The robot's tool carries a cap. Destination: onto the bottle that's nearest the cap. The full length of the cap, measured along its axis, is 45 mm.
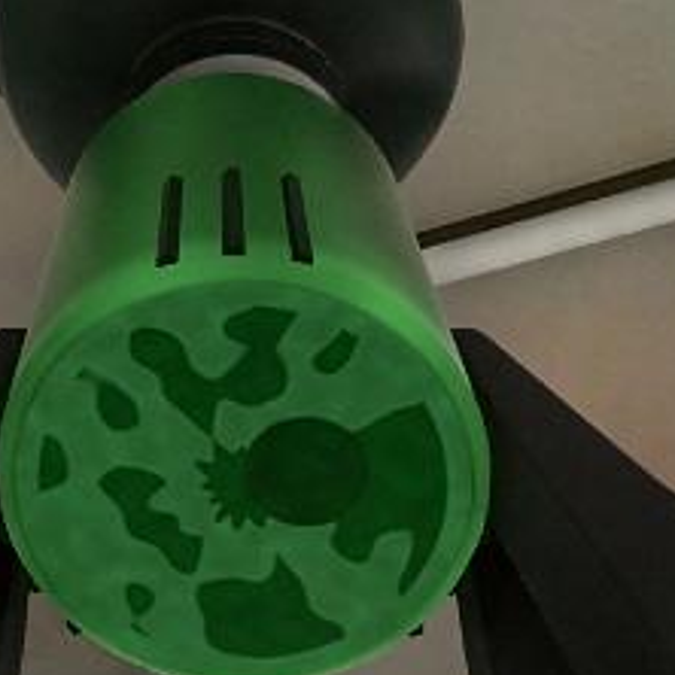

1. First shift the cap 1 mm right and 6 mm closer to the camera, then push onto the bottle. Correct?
No. Swing the cap's rear end 10° farther from the camera, pivoting on its leading end. Then make that move, and push it straight on.
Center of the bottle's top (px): (234, 162)
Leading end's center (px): (231, 233)
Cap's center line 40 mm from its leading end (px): (239, 449)
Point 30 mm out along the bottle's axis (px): (247, 338)
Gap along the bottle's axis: 5 mm
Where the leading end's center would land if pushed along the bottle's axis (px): (229, 205)
